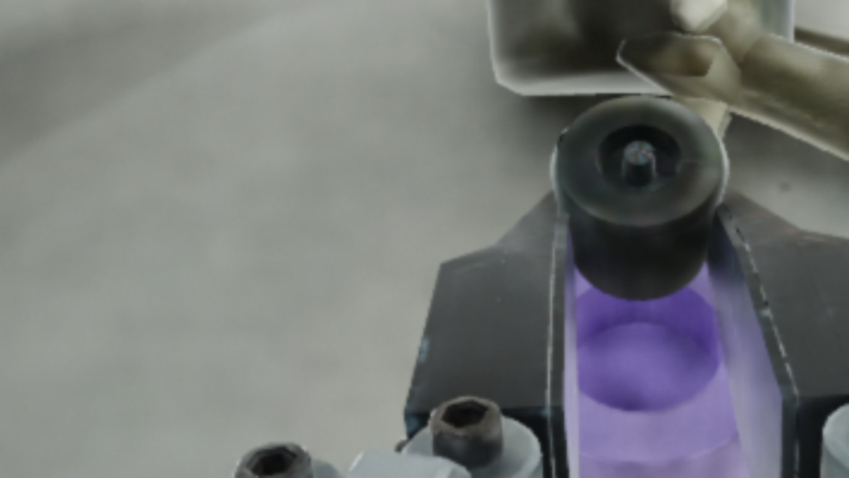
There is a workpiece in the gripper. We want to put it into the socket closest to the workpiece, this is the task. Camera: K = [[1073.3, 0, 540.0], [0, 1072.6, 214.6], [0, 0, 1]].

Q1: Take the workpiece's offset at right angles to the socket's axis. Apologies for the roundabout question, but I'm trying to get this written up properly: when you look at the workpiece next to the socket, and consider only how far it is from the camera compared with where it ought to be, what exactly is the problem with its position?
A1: It's too far from the camera

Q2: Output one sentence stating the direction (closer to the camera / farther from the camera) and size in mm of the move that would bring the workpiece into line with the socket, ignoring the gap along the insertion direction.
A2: Move it 3 mm closer to the camera.

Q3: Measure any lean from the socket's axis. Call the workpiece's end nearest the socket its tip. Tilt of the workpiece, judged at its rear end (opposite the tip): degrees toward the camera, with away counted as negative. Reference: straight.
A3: 7°

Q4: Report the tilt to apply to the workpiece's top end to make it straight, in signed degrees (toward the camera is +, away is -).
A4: -7°
